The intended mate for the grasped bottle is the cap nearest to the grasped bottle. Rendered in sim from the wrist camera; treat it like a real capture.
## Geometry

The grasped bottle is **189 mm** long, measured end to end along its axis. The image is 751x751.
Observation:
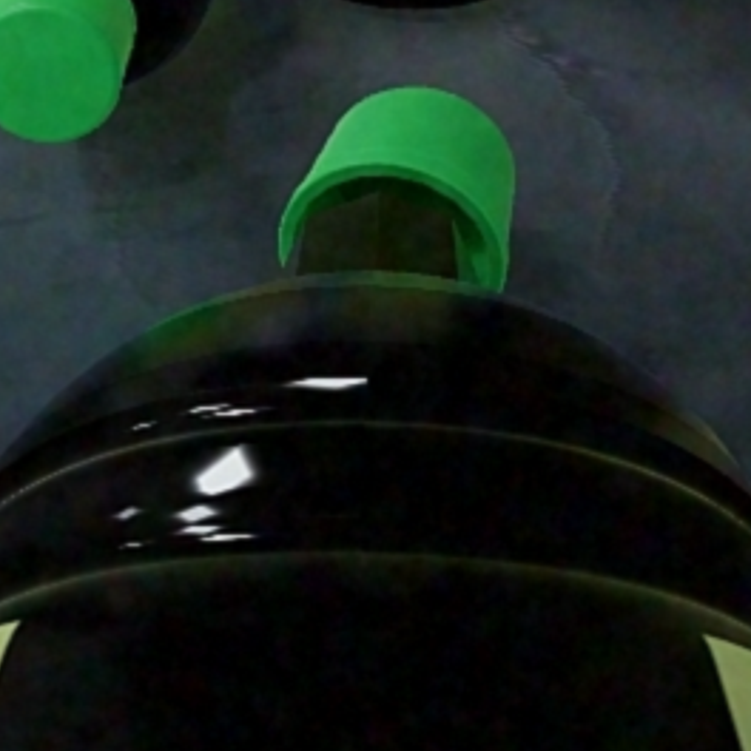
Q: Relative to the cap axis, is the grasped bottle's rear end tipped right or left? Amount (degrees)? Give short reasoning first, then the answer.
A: Leading end at (378, 278)
50 mm back along its center line: (370, 575)
If it were straight, that would be at (264, 591)
The difference has a component of 92.3 px right
At about 11.63 px/mm, that's 92.3 / 11.63 = 7.9 mm
Its rear end leans asin(7.9 / 50) = 9° that way, so its leading end points left
=> Right, 9 degrees

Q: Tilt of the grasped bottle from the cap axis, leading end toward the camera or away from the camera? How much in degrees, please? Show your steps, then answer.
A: If it were straight, the grasped bottle would be seen about 38° from end-on
It's seen about 32° from end-on
Its rear end leans 38 - 32 = 6° toward the camera, so its leading end points away from the camera
=> Away, 6 degrees

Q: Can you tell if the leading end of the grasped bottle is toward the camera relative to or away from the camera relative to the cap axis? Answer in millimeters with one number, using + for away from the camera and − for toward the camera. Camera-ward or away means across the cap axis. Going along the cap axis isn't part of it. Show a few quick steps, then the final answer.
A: Leading end at (378, 278), cap at (389, 261)
Gap along the axis ≈ 6.2 mm
Pushed straight in, it lands at (388, 251)
Its miss has a component of 8.9 px toward the camera
Scale that way ≈ 6.09 px/mm
Offset = 8.9 / 6.09 = 1.5 mm
=> -1.5
